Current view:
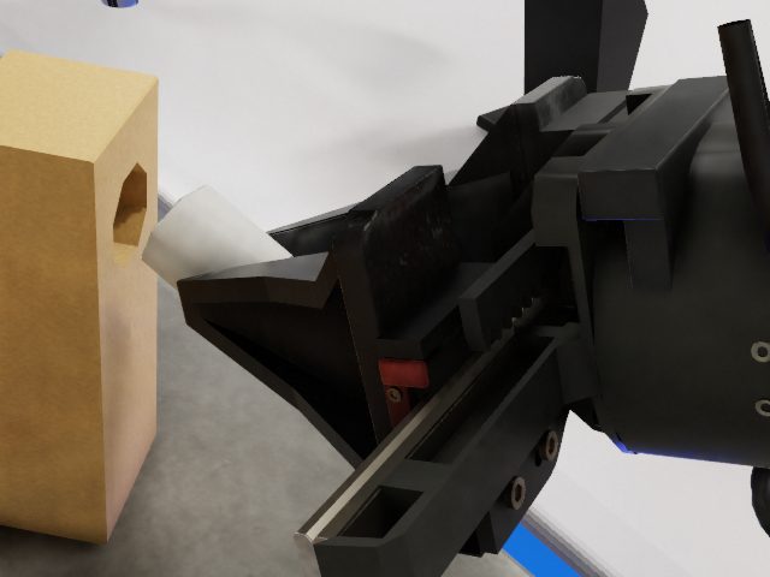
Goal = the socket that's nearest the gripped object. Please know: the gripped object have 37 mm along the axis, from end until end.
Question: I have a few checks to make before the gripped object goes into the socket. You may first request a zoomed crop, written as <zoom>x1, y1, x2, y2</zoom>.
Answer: <zoom>80, 120, 280, 320</zoom>
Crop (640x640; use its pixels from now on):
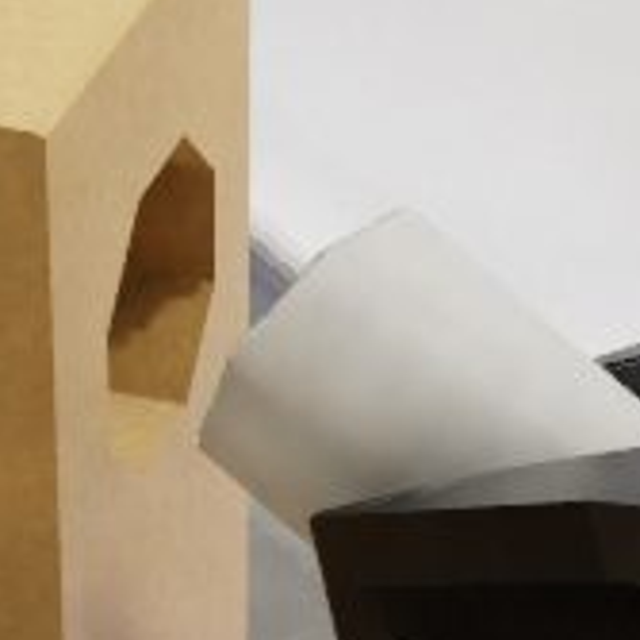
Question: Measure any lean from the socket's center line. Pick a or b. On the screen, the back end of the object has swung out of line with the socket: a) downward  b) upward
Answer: a
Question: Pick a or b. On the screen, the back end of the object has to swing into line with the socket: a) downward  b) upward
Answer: b
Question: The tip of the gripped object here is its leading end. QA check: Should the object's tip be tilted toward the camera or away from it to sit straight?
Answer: The tip should be tilted 9.2° toward the camera.
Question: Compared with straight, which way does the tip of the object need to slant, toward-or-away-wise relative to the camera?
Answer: Toward the camera
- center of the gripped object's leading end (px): (315, 336)
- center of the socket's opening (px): (163, 307)
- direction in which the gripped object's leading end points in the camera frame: [-0.76, -0.63, 0.15]
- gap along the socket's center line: 11 mm
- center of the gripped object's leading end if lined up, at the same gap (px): (316, 335)
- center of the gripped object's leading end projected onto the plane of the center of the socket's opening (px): (162, 307)
